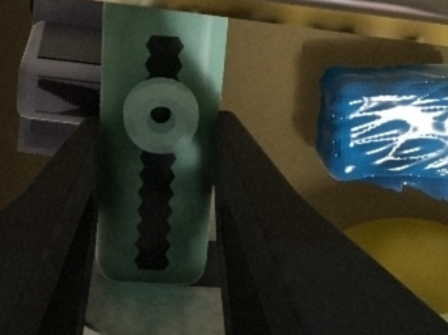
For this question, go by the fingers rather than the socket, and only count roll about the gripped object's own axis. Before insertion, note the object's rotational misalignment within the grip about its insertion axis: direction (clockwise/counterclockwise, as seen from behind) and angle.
Counterclockwise, 2°

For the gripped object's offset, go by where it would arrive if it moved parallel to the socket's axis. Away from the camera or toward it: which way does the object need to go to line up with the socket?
away

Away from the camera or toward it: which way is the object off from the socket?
toward

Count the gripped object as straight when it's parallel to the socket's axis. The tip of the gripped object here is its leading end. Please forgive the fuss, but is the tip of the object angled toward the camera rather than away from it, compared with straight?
Yes

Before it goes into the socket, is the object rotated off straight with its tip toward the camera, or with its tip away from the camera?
It's rotated with its tip toward the camera.

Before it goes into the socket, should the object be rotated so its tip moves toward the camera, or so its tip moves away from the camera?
It should be rotated so its tip moves away from the camera.

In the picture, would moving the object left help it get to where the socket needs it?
No

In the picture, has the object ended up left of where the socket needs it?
Yes

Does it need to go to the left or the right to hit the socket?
right
